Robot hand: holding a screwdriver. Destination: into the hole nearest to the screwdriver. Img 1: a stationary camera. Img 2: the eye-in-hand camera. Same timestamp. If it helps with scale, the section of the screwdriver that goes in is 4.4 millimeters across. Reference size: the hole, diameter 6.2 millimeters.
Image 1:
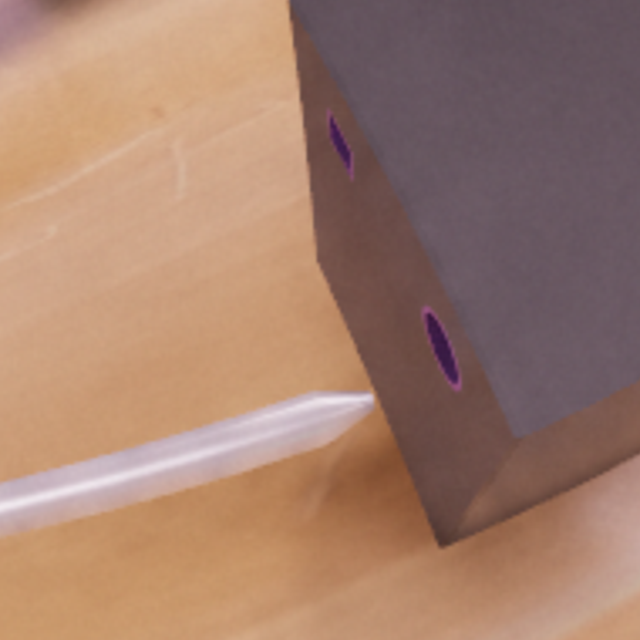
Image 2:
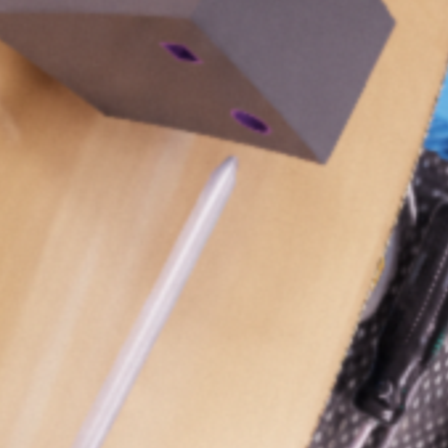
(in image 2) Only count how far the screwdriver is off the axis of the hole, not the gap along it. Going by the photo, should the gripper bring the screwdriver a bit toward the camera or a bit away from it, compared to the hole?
A bit toward the camera, 2 mm.

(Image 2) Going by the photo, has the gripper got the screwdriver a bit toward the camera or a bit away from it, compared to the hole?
A bit away from the camera, 2 mm.

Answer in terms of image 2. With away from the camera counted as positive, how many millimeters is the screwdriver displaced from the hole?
2 mm

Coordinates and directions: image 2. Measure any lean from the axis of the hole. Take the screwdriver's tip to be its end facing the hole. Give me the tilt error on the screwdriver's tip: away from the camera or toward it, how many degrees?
Away from the camera, 5°

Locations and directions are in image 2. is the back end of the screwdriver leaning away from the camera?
no
